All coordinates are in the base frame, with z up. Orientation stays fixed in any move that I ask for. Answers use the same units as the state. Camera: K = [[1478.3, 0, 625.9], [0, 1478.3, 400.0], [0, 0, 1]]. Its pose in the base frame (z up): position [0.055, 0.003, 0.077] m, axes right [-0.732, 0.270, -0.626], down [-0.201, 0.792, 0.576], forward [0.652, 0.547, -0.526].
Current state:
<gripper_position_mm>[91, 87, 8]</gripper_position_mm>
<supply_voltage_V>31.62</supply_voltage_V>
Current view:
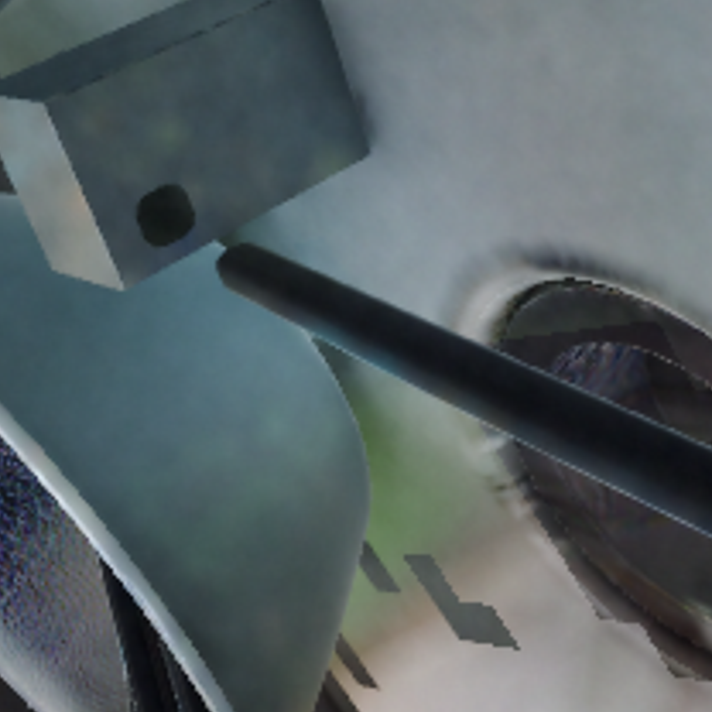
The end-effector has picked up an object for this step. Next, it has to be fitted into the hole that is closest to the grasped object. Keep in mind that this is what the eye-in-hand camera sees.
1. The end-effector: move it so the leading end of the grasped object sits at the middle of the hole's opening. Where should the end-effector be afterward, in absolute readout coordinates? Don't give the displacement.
[119, 84, 3]
